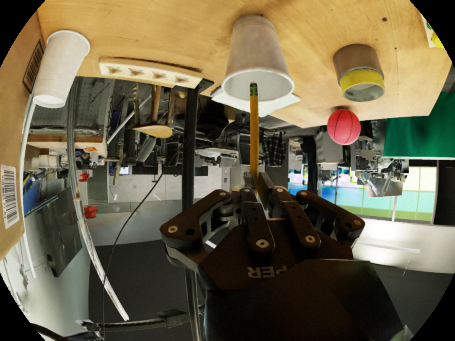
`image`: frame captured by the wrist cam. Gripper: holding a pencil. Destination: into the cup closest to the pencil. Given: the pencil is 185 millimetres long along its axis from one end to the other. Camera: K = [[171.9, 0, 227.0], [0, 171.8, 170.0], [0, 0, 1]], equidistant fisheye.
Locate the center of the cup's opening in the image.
[258, 89]
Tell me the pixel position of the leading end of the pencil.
[253, 82]
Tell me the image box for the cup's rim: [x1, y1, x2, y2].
[224, 71, 292, 101]
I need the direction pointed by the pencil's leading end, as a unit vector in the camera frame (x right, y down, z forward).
[0.02, -1.00, 0.01]
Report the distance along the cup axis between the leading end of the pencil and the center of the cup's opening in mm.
0 mm
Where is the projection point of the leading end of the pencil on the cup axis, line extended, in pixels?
[258, 89]
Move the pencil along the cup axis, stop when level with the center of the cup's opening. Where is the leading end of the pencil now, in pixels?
[253, 82]
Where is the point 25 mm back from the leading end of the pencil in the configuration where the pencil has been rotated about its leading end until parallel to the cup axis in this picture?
[254, 102]
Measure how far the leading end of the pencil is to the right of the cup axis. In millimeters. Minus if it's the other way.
-5
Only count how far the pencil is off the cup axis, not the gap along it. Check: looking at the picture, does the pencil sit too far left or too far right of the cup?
Too far left
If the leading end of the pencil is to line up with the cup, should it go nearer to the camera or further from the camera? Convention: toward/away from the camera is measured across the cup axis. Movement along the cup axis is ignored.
further
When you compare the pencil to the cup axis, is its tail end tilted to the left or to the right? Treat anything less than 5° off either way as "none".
none
